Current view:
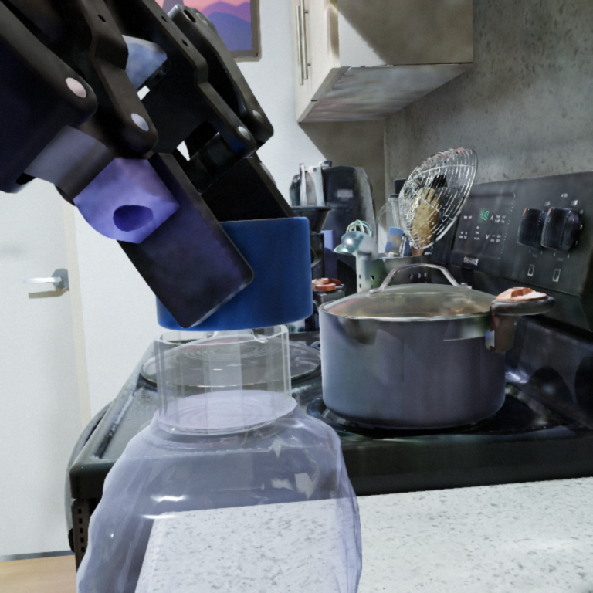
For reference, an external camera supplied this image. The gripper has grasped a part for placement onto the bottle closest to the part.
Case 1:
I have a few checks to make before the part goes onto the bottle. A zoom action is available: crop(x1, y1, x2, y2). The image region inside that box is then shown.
crop(70, 160, 330, 420)
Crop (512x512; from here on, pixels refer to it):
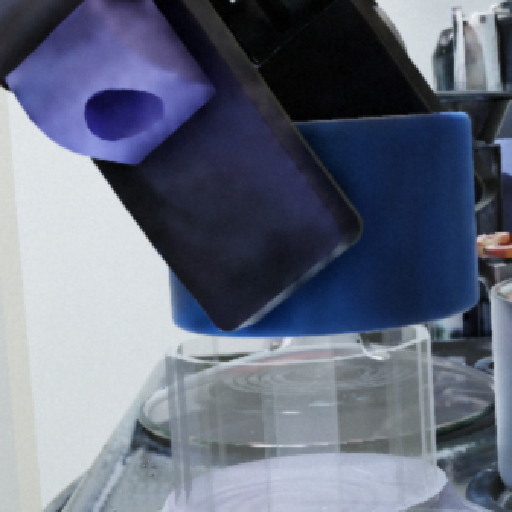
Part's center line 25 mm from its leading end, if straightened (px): (316, 132)
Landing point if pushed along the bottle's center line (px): (328, 336)
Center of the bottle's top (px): (298, 340)
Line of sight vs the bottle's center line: 80.8 deg
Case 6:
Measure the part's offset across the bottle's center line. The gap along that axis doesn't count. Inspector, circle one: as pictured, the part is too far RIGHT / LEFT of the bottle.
Right
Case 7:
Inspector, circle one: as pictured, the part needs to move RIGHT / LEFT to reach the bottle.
Left
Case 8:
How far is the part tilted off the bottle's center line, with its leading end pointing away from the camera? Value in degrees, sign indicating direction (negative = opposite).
-0.6
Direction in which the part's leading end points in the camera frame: [0.05, 0.99, 0.11]
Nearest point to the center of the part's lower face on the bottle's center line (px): (297, 318)
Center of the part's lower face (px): (327, 315)
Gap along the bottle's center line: 2.9 mm
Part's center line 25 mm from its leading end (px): (315, 132)
